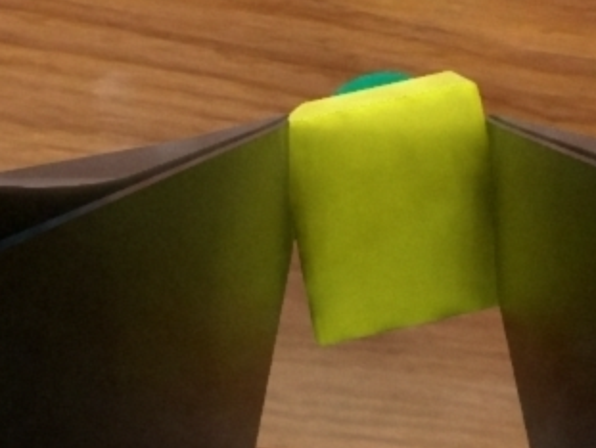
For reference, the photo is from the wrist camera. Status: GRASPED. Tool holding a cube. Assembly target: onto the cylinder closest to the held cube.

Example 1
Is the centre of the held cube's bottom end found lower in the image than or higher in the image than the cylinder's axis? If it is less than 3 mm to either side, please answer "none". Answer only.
Lower
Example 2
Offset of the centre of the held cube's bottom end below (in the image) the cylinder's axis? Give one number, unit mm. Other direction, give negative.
4.6
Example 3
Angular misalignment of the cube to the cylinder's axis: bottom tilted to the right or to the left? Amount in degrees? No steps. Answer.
Right, 2.9°
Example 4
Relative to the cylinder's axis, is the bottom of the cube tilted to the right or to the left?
Right
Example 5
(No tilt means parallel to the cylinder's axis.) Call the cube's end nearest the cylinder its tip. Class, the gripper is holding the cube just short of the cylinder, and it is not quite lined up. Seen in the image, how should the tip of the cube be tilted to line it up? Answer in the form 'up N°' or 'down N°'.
down 17.0°
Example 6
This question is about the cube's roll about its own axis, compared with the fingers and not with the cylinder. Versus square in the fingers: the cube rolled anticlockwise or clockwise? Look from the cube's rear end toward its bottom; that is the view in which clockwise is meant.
Anticlockwise
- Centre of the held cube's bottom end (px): (393, 170)
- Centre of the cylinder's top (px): (388, 147)
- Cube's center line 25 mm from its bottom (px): (395, 208)
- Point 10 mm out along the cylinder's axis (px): (391, 140)
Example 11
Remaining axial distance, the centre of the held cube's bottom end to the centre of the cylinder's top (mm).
Unclear when looking along the axis: probably 4 to 18 mm. A look from the side would help.
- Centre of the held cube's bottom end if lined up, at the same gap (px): (390, 143)
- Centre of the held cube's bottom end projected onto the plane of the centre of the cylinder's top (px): (391, 173)
